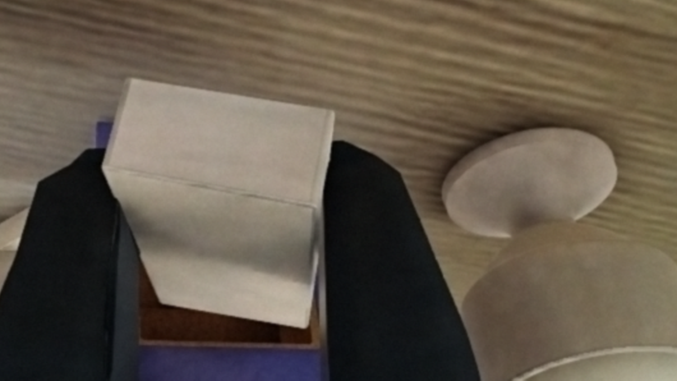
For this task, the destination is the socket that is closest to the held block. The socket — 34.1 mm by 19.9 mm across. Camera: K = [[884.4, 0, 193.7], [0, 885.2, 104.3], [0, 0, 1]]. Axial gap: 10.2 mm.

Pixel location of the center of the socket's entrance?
(223, 296)
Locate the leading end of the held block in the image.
(238, 280)
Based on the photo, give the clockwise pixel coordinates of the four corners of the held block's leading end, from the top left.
(173, 232), (318, 257), (307, 331), (156, 303)
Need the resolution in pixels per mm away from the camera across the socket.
4.4
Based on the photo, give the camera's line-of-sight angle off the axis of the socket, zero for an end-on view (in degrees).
31°
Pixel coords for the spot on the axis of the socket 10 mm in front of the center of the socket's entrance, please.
(232, 270)
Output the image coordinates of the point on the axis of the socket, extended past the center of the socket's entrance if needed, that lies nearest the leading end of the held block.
(232, 269)
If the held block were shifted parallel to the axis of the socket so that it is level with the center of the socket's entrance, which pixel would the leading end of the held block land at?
(229, 306)
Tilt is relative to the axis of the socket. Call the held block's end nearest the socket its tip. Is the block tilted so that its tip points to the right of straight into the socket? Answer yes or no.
yes
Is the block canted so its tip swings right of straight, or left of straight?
Right
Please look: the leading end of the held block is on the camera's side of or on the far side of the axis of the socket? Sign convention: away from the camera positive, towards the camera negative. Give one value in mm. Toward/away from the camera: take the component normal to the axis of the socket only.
-2
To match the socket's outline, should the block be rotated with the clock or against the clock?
against
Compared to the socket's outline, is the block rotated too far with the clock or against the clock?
with
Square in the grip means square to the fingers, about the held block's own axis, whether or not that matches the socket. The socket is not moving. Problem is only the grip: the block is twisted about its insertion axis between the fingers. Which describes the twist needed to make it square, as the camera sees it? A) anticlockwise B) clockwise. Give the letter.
A
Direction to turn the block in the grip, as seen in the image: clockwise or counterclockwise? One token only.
counterclockwise
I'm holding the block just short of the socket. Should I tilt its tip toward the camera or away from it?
Toward the camera.
